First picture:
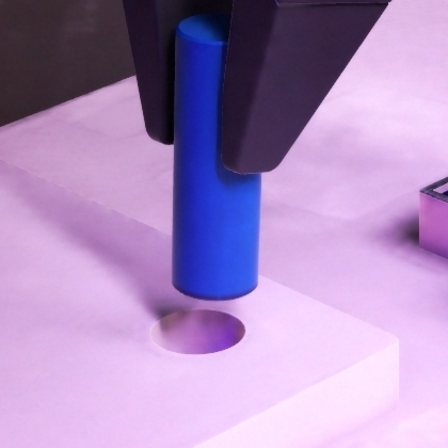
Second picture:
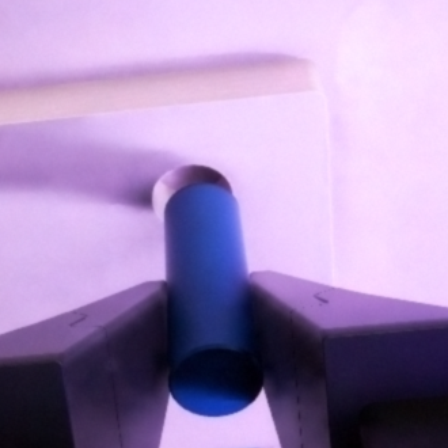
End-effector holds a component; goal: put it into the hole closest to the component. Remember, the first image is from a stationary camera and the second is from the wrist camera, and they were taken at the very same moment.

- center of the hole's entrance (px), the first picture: [197, 331]
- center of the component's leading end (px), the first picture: [214, 283]
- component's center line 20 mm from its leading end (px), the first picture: [217, 182]
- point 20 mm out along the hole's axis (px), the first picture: [194, 233]
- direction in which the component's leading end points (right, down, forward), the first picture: [-0.03, 0.91, 0.40]
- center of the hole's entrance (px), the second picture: [192, 197]
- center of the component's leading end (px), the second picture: [202, 213]
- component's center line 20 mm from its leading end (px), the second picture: [207, 273]
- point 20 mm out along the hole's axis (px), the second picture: [196, 258]
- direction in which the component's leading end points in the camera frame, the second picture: [-0.04, -0.45, 0.89]
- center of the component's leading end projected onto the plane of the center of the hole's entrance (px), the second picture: [199, 186]
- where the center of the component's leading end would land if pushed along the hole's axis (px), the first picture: [216, 329]

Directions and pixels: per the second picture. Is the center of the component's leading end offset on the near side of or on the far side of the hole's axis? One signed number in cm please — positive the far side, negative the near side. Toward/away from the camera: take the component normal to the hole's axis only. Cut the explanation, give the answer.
-0.29

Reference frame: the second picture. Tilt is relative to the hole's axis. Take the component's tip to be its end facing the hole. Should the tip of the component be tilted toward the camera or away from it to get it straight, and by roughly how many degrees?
Toward the camera, 4°

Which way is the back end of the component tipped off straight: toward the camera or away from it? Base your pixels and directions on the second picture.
The back end is tipped toward the camera.

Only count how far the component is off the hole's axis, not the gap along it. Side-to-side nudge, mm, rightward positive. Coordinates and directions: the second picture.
-1.8 mm

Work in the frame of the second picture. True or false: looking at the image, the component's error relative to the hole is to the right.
True

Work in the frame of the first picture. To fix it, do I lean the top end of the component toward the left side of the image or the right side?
Left side

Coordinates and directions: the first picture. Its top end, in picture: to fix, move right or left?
left
